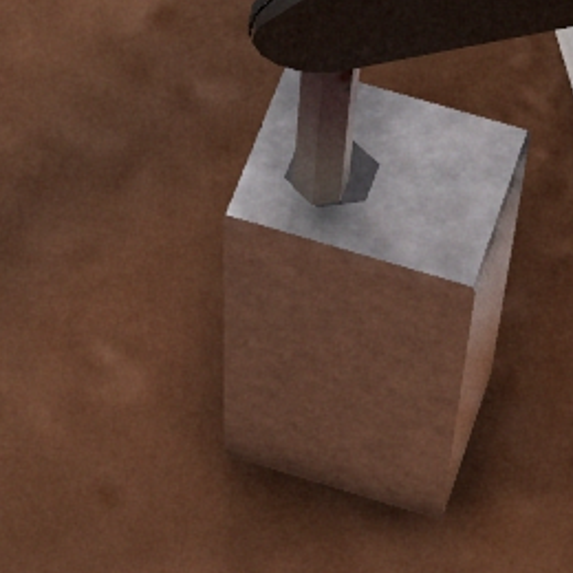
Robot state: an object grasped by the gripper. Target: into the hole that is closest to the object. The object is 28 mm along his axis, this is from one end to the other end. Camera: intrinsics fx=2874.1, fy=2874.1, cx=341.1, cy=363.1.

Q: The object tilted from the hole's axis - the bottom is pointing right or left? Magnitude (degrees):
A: 1° left

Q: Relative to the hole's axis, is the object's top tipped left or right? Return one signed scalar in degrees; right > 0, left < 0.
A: 1

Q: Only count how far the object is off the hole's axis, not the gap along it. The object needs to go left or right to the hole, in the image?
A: Right

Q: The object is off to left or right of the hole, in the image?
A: Left

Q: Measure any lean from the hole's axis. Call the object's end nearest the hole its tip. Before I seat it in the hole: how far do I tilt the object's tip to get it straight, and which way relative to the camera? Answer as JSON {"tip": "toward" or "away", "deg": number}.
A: {"tip": "away", "deg": 2}

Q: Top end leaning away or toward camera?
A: away

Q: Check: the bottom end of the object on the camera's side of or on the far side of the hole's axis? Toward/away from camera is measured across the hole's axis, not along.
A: Camera's side

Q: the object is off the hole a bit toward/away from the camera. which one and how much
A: toward, 2 mm

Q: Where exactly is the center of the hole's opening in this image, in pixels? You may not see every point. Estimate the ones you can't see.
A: (332, 170)

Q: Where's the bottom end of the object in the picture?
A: (320, 182)

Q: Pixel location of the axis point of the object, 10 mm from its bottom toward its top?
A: (326, 109)

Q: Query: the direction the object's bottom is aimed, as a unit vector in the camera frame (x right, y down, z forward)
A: [-0.05, 0.52, 0.86]

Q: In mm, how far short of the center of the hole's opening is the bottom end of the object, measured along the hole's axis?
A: 2 mm

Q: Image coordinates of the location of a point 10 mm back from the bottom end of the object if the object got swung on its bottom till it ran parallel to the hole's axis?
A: (324, 112)

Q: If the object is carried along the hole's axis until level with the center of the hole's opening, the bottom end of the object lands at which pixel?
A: (320, 194)

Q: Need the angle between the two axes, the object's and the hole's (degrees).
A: 2
